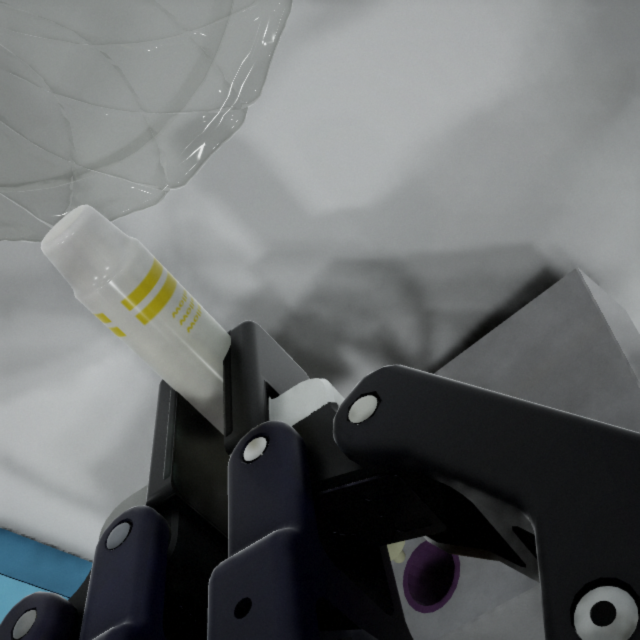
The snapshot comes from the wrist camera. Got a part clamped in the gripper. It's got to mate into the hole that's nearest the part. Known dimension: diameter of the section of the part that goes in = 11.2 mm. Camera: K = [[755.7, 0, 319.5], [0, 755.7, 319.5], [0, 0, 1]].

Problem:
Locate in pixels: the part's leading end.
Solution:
(402, 559)
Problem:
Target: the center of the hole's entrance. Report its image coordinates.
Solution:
(430, 574)
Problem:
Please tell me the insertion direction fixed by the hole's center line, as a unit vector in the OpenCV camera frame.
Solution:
[0.73, 0.47, 0.49]
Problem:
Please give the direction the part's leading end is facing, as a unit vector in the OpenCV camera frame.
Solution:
[0.57, 0.66, 0.48]
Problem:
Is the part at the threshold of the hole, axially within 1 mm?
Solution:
No
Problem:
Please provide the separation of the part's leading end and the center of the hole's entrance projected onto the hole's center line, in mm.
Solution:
7 mm
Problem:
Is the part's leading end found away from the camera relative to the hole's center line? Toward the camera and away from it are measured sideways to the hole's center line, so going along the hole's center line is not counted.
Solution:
Yes
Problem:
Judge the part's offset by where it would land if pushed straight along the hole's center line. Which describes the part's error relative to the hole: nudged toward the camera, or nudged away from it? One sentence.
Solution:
It's nudged away from the camera.
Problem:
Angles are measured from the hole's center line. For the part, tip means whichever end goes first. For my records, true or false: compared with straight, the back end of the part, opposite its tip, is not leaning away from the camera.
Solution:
True
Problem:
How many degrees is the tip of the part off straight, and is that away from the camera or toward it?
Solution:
5°, away from the camera
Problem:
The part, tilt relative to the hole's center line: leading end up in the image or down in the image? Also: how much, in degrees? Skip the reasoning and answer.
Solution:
Down, 14°
